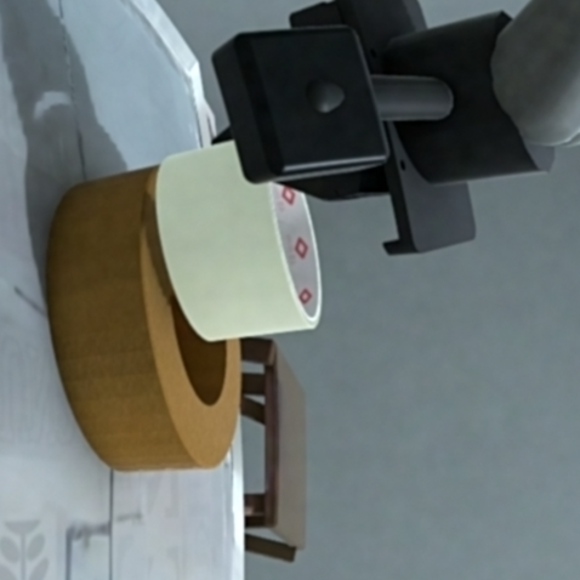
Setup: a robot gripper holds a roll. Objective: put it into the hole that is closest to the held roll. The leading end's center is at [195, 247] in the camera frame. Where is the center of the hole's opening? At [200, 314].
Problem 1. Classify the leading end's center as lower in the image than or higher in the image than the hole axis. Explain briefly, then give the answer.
Leading end at [195, 247], hole at [200, 314]
Gap along the axis ≈ 7.6 mm
Pushed straight in, it lands at [179, 250]
Its miss has a component of 66.9 px up in the image
Scale that way ≈ 2.17 px/mm
Offset = 66.9 / 2.17 = 30.8 mm
Answer: Higher
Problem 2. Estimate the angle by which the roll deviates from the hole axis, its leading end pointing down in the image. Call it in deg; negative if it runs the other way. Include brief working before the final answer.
Leading end at [195, 247]
30 mm back along its center line: [257, 236]
If it were straight, that would be at [258, 237]
The difference has a component of 1.5 px up in the image
At about 2.3 px/mm, that's 1.5 / 2.3 = 0.7 mm
Its back end leans asin(0.7 / 30) = 1° that way, so its leading end points down in the image
Answer: 1
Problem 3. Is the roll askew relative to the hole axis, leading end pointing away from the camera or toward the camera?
Away
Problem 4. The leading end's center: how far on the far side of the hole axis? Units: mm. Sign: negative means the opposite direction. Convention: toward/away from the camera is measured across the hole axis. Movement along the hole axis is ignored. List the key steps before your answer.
Leading end at [195, 247], hole at [200, 314]
Gap along the axis ≈ 7.6 mm
Pushed straight in, it lands at [179, 250]
Its miss has a component of 9.5 px toward the camera
Scale that way ≈ 0.61 px/mm
Offset = 9.5 / 0.61 = 15.6 mm
Answer: -15.6
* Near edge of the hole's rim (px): [173, 322]
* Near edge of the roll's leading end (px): [161, 248]
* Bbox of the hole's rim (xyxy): [168, 224, 226, 406]
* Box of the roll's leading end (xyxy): [155, 156, 227, 340]
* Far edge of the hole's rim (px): [222, 308]
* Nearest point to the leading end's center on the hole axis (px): [215, 312]
